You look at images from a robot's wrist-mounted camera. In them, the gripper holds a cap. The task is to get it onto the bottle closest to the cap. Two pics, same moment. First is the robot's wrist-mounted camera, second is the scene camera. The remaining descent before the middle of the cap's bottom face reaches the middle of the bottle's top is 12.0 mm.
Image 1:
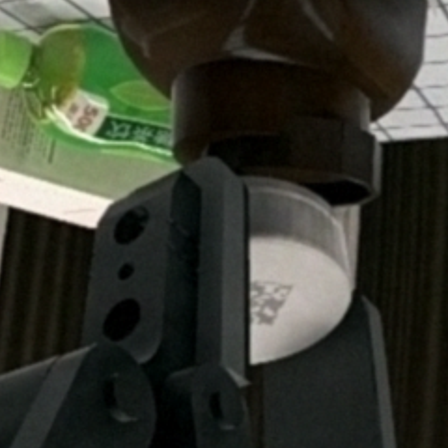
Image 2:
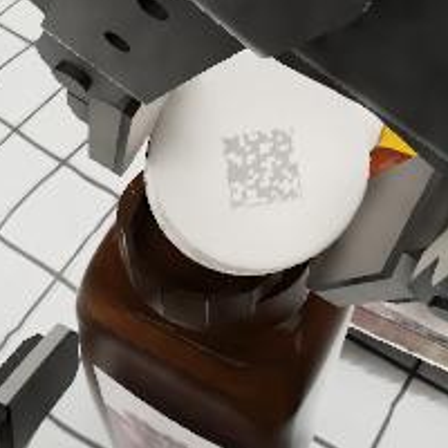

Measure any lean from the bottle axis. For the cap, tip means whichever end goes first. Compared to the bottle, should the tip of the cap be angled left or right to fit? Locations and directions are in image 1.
Right.
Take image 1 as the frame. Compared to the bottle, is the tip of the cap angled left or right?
Left.
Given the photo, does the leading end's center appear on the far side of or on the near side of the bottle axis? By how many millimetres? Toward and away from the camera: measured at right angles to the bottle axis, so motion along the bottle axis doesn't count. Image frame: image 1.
Far side, 0.3 mm
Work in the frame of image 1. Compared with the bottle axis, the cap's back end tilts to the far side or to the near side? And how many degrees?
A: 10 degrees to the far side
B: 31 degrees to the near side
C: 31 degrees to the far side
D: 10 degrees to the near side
B
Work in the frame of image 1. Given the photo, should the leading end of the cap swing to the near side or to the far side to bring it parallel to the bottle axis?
Near side
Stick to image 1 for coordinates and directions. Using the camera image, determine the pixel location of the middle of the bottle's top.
(288, 189)
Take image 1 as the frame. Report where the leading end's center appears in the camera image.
(236, 250)
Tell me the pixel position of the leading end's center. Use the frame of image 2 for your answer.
(250, 166)
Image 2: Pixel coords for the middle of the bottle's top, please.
(208, 225)
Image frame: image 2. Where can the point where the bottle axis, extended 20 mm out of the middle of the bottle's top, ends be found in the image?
(212, 154)
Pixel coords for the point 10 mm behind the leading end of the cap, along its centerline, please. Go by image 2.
(260, 157)
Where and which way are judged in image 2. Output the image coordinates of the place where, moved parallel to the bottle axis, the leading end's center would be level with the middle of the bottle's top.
(245, 207)
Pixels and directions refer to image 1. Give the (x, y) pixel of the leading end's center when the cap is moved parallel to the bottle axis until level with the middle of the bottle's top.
(242, 186)
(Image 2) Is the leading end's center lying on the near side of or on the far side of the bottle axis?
Far side
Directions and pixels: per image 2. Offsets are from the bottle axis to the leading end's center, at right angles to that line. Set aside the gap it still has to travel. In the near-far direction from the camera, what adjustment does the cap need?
Move it nearer the camera.
